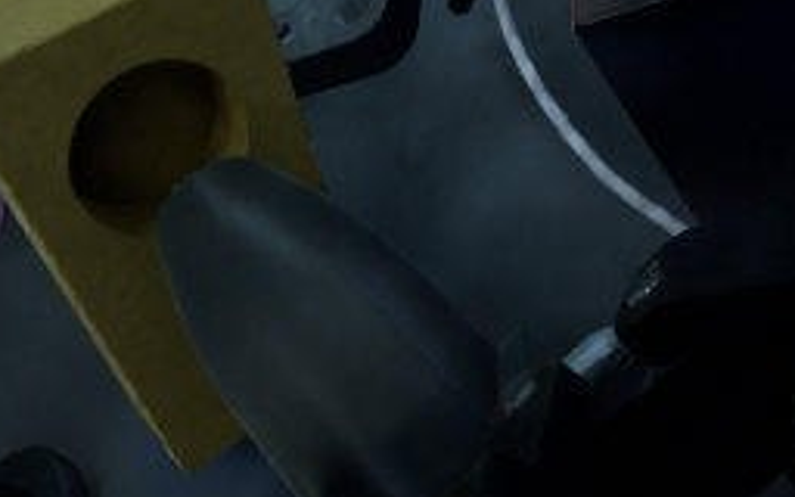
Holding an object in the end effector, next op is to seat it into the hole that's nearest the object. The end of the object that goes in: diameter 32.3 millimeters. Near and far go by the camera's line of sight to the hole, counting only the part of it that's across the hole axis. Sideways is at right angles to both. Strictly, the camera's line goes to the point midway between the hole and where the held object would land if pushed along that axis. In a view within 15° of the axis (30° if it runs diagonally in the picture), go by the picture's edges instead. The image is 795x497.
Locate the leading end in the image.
(212, 207)

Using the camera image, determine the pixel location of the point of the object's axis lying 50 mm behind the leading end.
(378, 398)

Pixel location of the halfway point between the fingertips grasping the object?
(465, 481)

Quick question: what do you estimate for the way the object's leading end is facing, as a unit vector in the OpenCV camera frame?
[-0.63, -0.65, 0.44]

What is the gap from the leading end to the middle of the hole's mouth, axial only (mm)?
11.9 mm

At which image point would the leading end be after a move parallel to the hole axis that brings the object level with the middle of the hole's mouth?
(183, 180)

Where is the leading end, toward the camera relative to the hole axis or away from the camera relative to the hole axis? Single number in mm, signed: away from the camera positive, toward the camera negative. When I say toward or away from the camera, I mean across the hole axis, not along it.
7.7

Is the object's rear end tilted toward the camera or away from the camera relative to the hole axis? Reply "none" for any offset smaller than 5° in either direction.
Away

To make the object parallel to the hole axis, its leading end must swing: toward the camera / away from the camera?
Away
